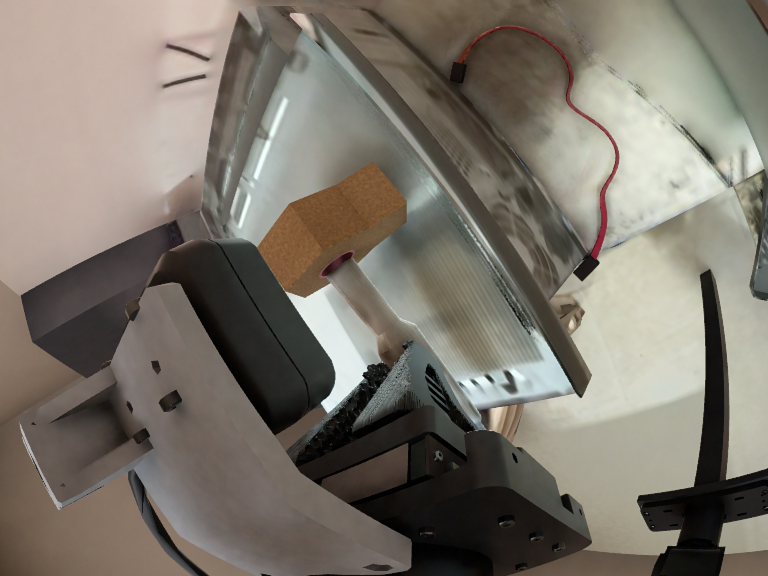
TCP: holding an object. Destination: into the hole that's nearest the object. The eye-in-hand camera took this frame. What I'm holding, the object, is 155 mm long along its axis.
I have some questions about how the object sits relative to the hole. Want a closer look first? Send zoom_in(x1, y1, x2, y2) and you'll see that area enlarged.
zoom_in(290, 230, 420, 360)
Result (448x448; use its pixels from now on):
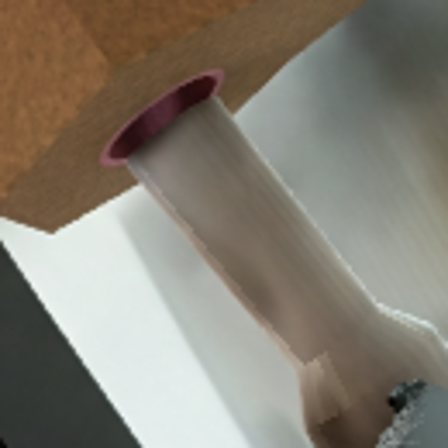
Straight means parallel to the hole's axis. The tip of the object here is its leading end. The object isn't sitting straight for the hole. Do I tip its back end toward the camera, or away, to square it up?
Toward
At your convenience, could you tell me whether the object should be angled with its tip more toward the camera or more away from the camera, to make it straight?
Away
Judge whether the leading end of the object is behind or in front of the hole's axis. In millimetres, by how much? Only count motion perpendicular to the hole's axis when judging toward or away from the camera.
In front, 2 mm
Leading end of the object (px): (169, 128)
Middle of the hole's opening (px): (162, 118)
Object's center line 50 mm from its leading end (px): (372, 402)
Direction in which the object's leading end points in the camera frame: [-0.60, -0.80, 0.04]
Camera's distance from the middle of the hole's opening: 18.0 cm
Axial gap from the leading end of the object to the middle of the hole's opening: 2 mm
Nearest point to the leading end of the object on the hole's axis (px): (172, 131)
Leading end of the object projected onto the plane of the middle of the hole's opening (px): (160, 115)
